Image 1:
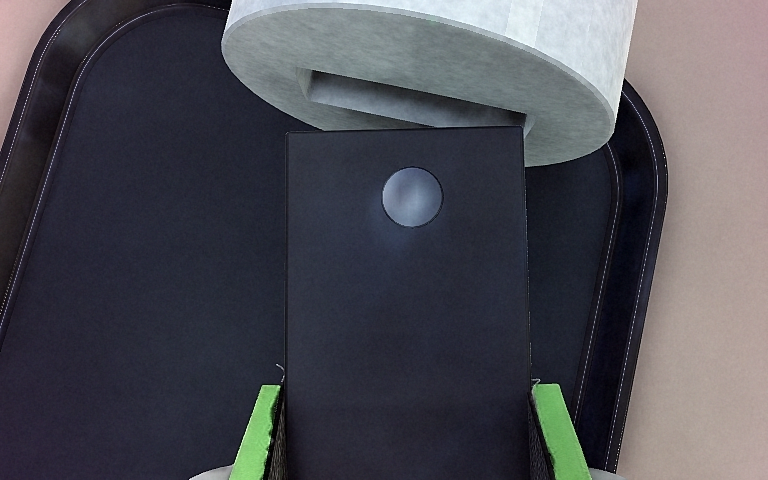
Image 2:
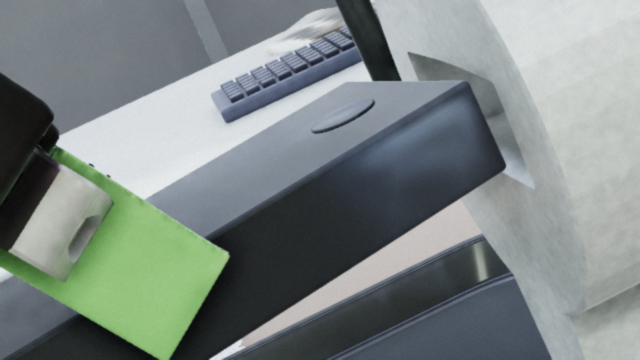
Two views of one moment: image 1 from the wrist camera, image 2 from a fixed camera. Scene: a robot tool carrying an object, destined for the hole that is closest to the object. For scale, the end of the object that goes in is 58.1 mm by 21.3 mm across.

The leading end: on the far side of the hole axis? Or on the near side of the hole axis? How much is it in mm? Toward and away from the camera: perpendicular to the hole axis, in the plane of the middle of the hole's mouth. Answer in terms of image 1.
near side, 2.6 mm
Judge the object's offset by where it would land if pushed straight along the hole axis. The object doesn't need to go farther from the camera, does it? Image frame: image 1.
Yes, it does.
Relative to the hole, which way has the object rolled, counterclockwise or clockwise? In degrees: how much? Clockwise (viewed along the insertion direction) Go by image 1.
counterclockwise, 1°
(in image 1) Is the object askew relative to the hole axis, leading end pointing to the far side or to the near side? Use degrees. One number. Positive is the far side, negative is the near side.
-1
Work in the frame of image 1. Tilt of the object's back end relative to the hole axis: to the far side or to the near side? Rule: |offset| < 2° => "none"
none
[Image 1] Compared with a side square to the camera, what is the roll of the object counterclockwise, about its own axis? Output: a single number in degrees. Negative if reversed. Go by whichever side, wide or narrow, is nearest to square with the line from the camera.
1
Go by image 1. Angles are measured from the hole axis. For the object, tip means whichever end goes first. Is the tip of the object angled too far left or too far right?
Too far left
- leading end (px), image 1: [403, 138]
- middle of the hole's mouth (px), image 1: [413, 107]
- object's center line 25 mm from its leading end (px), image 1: [405, 234]
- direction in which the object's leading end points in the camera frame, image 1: [-0.02, -0.99, 0.10]
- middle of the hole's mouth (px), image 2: [464, 112]
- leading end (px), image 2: [422, 120]
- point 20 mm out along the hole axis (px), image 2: [384, 151]
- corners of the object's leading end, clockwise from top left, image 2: [347, 79], [469, 78], [510, 168], [383, 154]
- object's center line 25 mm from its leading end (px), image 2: [331, 175]
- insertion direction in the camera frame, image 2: [0.89, -0.43, 0.11]
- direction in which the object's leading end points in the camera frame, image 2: [0.81, -0.49, 0.32]
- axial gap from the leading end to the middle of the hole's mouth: 9.5 mm
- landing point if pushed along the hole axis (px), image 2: [459, 102]
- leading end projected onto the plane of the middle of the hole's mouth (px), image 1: [411, 103]
